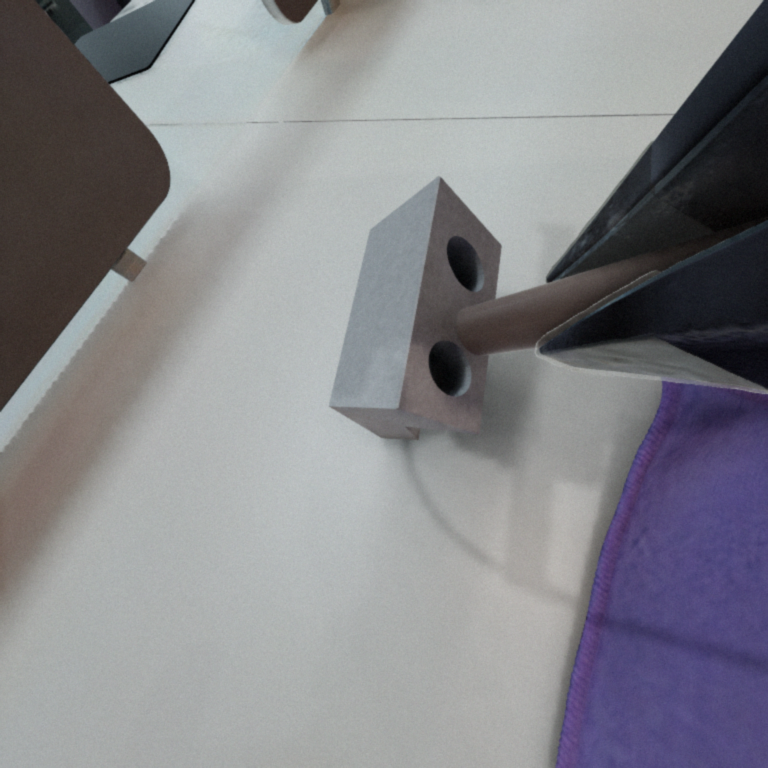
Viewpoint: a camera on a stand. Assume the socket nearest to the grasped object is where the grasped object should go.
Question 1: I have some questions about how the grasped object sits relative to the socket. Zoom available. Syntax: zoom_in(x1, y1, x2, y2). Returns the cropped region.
zoom_in(400, 230, 640, 470)
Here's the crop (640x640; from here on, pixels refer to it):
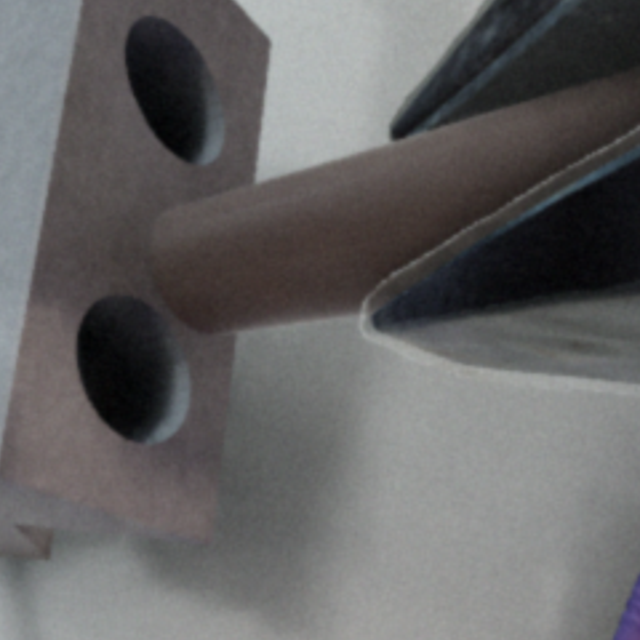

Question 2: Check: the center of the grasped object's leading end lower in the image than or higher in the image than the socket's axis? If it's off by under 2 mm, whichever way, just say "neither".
higher

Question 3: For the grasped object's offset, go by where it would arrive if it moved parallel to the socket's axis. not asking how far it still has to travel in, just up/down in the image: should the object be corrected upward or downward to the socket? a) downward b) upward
a

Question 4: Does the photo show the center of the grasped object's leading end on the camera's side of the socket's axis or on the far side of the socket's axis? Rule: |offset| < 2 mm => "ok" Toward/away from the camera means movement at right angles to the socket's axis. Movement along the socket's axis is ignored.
far side

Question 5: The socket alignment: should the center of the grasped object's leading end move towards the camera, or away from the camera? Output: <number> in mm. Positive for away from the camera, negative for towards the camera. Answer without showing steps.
-3.5
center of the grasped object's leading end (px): (193, 274)
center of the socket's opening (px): (137, 370)
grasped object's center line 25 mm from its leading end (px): (476, 214)
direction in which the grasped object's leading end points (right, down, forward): [-0.62, 0.04, 0.79]
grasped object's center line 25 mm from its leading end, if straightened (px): (478, 215)
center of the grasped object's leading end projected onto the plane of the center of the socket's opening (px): (145, 284)
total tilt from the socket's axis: 1 deg
